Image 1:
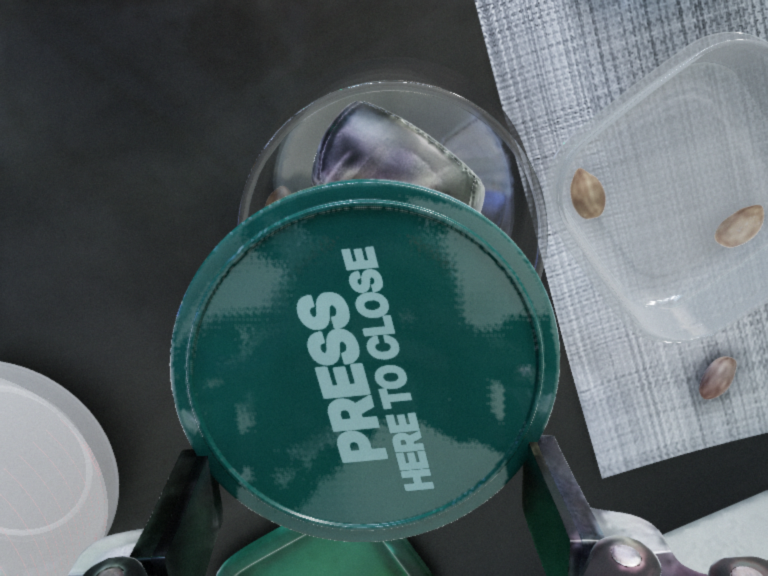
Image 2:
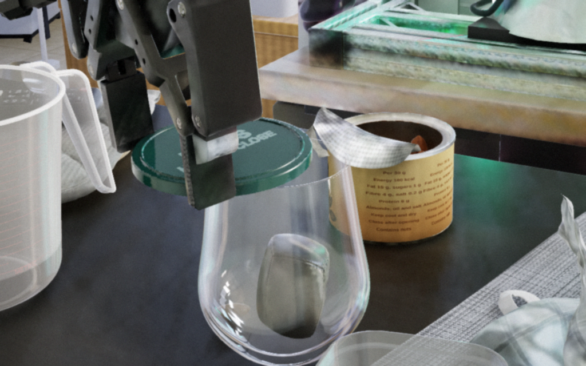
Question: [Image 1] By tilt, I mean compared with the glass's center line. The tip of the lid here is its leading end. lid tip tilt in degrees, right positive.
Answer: -2
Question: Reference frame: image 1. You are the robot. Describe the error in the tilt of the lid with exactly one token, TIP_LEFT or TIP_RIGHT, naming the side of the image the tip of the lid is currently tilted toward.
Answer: TIP_LEFT
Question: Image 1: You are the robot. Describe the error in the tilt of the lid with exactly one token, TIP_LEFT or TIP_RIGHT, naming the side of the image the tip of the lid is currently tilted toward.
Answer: TIP_LEFT
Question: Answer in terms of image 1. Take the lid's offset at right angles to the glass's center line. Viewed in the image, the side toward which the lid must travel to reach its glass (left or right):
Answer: Right
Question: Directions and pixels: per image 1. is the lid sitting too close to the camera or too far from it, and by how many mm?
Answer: too far from the camera, 29 mm
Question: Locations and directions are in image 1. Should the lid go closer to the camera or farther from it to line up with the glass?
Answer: Closer
